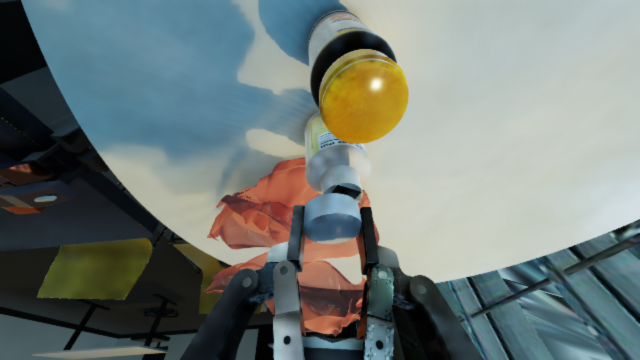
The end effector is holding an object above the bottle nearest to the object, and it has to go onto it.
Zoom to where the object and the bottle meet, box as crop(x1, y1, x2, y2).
crop(270, 160, 390, 280)
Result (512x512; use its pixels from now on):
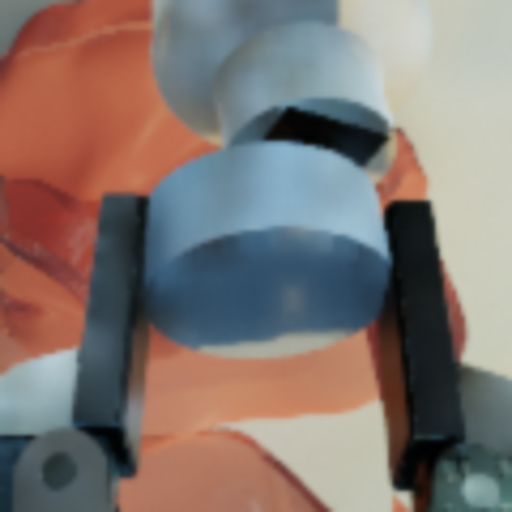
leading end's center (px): (260, 217)
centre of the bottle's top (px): (310, 158)
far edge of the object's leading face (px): (272, 278)
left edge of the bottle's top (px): (224, 170)
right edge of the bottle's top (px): (398, 145)
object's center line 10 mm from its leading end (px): (266, 269)
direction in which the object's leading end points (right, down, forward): [-0.06, -0.72, 0.69]
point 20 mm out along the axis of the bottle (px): (328, 251)
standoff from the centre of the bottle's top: 1.28 cm
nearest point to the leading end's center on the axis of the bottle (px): (321, 216)
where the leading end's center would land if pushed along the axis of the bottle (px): (252, 159)
